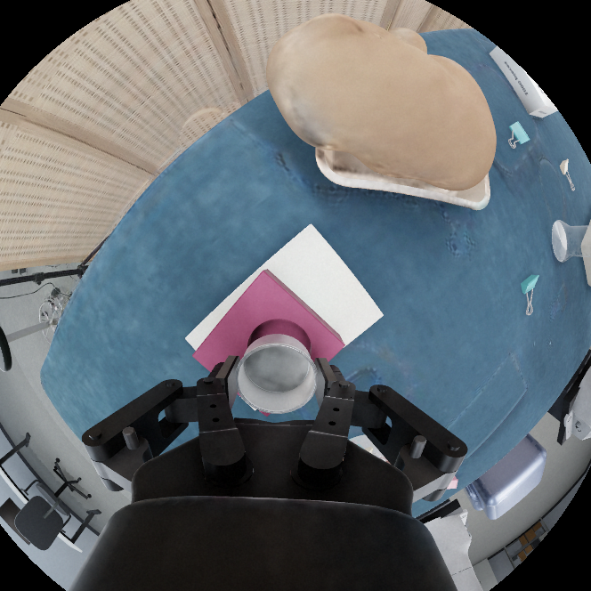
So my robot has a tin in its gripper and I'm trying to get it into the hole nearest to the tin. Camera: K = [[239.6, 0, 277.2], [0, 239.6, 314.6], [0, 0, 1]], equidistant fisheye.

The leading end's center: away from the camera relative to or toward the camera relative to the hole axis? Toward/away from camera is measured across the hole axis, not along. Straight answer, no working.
away
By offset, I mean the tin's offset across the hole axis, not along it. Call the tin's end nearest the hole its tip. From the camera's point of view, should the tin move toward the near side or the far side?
Toward the near side.
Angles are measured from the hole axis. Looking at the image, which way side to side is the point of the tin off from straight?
Left
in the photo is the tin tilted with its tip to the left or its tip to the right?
left
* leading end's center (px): (276, 365)
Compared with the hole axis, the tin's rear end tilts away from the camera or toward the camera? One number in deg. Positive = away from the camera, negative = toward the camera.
3
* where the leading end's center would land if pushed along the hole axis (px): (279, 353)
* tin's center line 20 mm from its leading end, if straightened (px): (274, 378)
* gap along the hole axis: 21 mm
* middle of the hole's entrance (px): (279, 350)
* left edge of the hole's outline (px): (247, 343)
